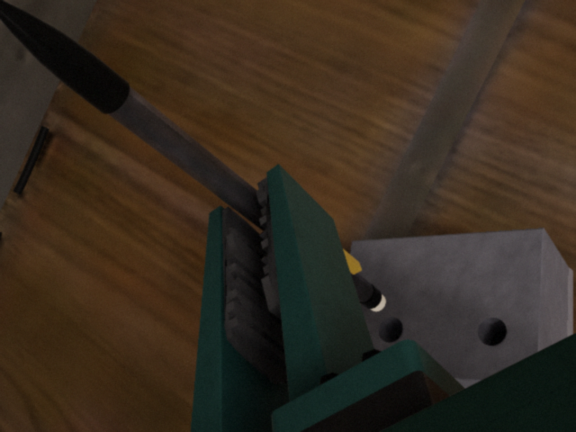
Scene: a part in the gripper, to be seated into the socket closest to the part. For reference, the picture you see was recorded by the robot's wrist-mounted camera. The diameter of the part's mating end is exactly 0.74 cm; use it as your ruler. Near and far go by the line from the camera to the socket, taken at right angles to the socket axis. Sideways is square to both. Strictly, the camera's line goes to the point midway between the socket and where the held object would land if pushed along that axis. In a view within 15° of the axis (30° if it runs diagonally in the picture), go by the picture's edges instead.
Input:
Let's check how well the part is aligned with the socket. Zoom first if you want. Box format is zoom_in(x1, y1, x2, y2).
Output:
zoom_in(330, 270, 430, 370)
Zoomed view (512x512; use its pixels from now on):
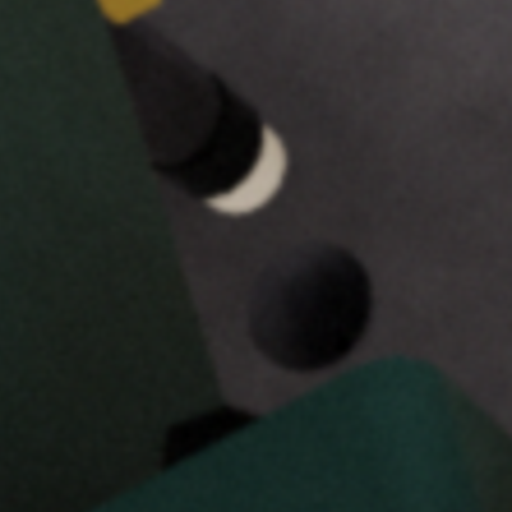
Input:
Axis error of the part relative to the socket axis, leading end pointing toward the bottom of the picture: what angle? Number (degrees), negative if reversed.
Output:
1
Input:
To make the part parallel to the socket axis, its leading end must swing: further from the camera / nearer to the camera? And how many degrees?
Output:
1° further
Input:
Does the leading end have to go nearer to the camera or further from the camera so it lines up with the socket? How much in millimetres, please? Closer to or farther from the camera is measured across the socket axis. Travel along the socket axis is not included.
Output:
3.6 mm nearer
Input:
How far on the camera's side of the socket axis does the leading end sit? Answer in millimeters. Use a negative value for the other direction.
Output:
-3.6
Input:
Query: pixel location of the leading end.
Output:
x=247, y=172
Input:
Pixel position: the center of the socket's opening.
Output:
x=309, y=305
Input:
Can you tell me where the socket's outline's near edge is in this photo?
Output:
x=357, y=342
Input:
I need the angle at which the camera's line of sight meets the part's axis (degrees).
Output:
34
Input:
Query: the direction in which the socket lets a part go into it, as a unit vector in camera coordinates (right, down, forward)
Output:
[0.54, 0.43, 0.72]
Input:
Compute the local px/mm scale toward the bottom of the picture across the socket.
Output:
15.0
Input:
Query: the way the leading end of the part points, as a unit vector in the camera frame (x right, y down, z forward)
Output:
[0.55, 0.45, 0.71]
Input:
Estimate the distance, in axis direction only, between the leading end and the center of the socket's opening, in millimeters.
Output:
10.0
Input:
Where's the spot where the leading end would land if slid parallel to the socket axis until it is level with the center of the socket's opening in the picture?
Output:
x=312, y=222
